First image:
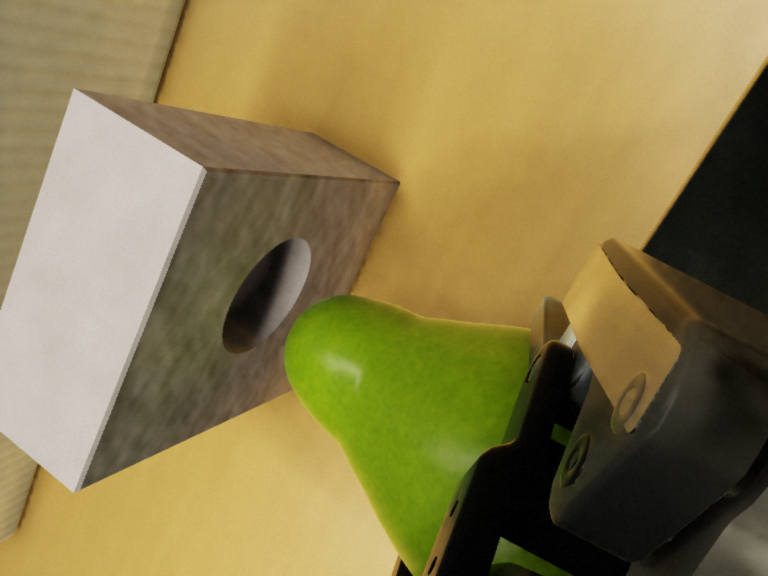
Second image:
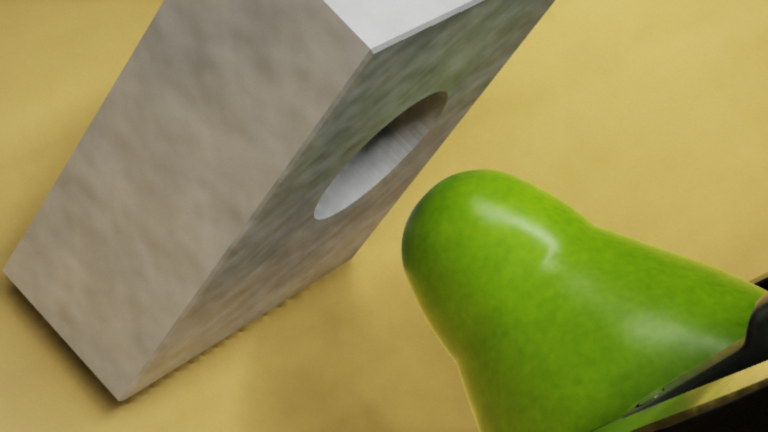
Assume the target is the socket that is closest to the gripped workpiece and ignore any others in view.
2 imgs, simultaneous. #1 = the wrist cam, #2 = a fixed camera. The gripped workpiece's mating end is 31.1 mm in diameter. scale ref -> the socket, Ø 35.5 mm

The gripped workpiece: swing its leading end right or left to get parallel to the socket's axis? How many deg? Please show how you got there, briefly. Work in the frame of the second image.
Leading end at [428, 195]
50 mm back along its center line: [612, 381]
If it were straight, that would be at [609, 383]
The difference has a component of 3.4 px right
At about 5.3 px/mm, that's 3.4 / 5.3 = 0.6 mm
Its tail end leans asin(0.6 / 50) = 1° that way, so its leading end points left
=> 1 degree right
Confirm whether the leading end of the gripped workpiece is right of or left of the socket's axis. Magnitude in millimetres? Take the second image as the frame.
1.4 mm right
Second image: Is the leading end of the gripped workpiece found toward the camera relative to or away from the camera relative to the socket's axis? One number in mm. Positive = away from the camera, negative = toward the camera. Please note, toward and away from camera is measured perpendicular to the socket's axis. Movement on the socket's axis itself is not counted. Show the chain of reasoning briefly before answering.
The second image: leading end at [428, 195], socket at [381, 156]
The first image: leading end at [300, 325], socket at [268, 296]
Let g be the gap along the axis, d the offset away from the second image's camera, and s the offset to the right in the second image
s ≈ 1.4 mm
In the second image it looks 11.9 mm out along the axis: 0.98 g + 0.2 d = 11.9
In the first image it looks 1.6 mm across the axis (down is positive): -0.97 d - 0.26 s = 1.6
Solving: g = 12.6 mm, d = -2.0 mm
=> -2.0
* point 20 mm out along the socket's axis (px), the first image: [328, 336]
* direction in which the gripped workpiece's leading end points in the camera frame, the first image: [-0.81, -0.51, 0.30]
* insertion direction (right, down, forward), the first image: [-0.82, -0.50, 0.29]
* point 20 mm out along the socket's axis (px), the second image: [451, 229]
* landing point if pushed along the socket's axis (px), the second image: [385, 149]
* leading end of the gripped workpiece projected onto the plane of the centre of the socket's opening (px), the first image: [263, 300]
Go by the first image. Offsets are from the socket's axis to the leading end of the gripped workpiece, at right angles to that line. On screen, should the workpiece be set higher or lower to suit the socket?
higher
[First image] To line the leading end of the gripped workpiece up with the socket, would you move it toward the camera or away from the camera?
away
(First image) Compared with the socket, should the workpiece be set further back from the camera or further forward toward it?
Further back
